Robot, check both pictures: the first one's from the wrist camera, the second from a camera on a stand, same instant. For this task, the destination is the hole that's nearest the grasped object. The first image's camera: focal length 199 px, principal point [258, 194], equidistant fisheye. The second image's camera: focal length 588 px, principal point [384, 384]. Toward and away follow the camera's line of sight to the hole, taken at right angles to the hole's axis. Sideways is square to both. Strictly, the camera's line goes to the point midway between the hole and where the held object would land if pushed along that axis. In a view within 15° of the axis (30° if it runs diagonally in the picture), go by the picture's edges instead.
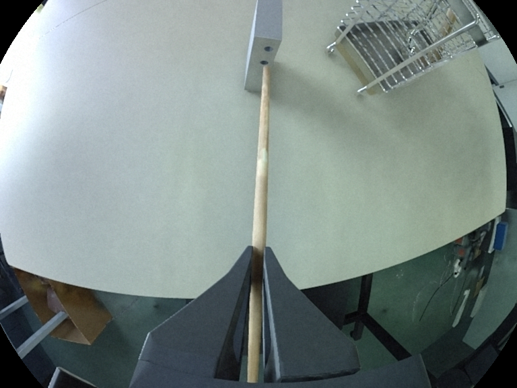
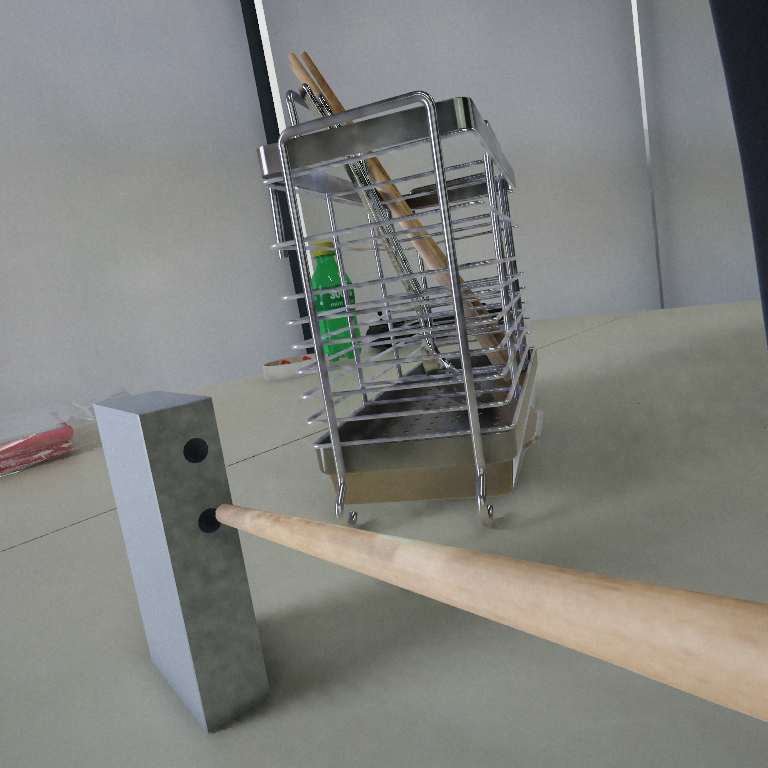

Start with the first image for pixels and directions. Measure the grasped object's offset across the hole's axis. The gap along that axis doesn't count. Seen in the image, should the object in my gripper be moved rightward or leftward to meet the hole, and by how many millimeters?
Leftward, 2 mm
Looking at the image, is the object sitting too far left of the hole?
No
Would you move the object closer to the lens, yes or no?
No
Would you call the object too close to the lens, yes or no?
Yes
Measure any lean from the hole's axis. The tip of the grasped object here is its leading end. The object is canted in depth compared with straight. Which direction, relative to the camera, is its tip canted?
Away from the camera
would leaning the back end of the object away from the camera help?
yes
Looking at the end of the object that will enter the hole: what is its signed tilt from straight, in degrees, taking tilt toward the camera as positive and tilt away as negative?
-6°
